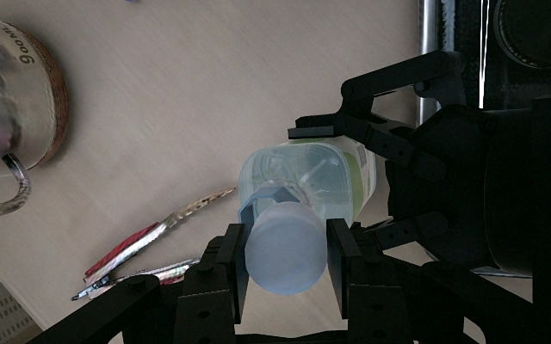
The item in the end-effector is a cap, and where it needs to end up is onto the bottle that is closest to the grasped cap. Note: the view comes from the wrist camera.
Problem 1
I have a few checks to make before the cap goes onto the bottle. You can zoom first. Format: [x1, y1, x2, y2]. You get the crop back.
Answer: [200, 150, 380, 330]
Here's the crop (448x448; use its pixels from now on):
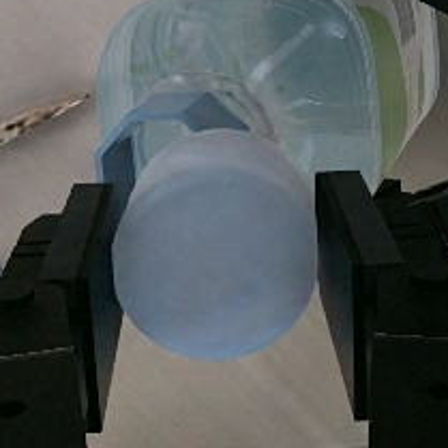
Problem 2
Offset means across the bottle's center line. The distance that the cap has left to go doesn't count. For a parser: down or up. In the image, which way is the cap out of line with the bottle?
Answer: down
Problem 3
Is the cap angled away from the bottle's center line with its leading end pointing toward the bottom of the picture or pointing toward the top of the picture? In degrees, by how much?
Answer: 0 degrees
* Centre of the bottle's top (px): (162, 180)
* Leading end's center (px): (222, 218)
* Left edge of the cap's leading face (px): (127, 218)
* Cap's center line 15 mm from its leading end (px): (224, 254)
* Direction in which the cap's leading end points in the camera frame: [0.01, -0.21, 0.98]
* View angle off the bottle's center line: 26 degrees
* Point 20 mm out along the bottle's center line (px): (123, 219)
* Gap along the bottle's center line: 8.6 mm
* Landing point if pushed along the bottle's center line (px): (234, 201)
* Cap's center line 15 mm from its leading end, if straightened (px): (197, 251)
